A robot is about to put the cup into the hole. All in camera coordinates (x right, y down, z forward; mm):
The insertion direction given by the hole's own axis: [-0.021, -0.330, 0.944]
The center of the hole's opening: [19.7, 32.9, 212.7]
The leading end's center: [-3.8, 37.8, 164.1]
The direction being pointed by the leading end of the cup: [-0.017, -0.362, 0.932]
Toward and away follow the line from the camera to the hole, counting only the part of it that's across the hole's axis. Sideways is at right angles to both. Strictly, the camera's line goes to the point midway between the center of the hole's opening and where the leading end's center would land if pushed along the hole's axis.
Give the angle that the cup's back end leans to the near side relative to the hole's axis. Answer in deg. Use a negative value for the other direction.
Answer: -1.9
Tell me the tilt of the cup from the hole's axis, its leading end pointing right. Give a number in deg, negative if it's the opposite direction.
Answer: 0.5
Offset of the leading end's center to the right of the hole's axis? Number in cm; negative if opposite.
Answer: -2.30
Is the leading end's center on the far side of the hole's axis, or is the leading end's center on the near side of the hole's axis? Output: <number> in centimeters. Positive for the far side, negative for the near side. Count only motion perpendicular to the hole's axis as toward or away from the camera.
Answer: -1.43
